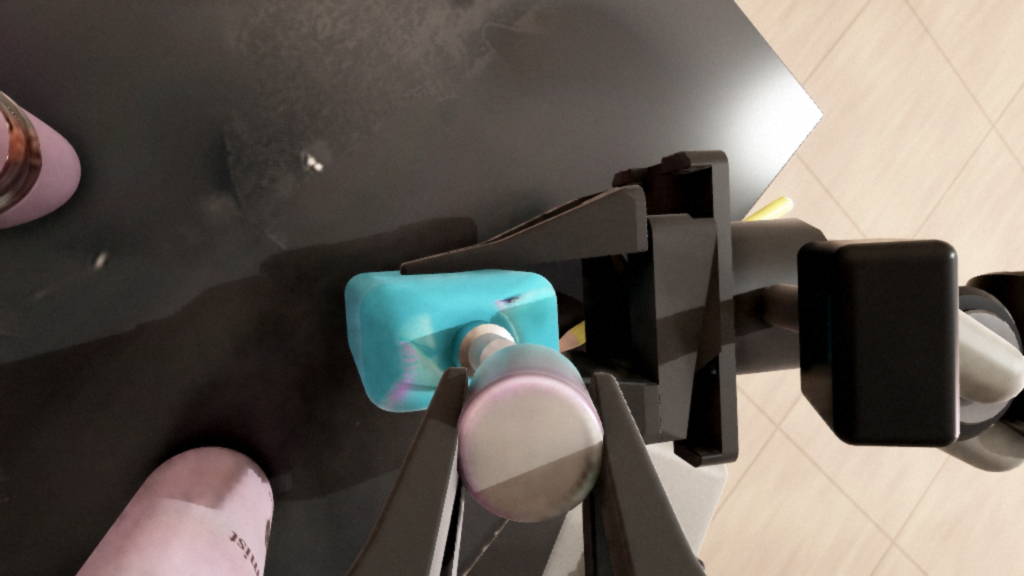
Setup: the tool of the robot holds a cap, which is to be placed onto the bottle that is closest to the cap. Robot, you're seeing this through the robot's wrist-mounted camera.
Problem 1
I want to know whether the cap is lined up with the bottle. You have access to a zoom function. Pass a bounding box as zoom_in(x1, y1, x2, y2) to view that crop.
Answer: zoom_in(380, 240, 690, 550)
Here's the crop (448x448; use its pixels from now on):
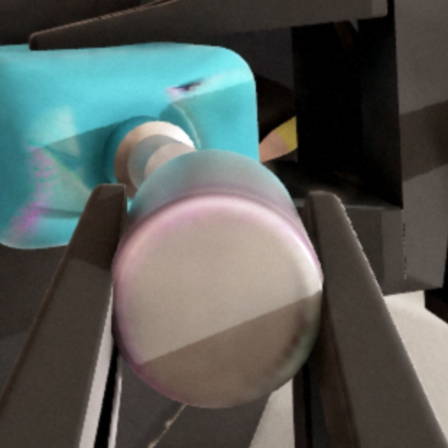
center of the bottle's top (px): (176, 175)
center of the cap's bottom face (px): (212, 235)
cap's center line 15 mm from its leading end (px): (214, 274)
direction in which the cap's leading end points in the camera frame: [0.01, -0.09, 1.00]

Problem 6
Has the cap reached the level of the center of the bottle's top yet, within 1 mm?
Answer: no
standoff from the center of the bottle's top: 25.8 mm
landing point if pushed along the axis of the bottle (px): (155, 195)

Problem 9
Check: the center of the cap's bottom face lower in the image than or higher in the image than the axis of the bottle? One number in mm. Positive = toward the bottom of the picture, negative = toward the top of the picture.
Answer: 2.8

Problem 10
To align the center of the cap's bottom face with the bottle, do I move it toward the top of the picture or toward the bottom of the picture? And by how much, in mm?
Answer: up, 2.8 mm

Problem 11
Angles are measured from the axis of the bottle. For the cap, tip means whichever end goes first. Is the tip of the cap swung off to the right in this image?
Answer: Yes.

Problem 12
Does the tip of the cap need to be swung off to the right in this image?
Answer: No.

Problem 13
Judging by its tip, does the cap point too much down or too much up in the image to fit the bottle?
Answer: up

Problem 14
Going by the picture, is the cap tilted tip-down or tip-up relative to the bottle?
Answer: tip-up
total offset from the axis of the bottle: 4.3 mm
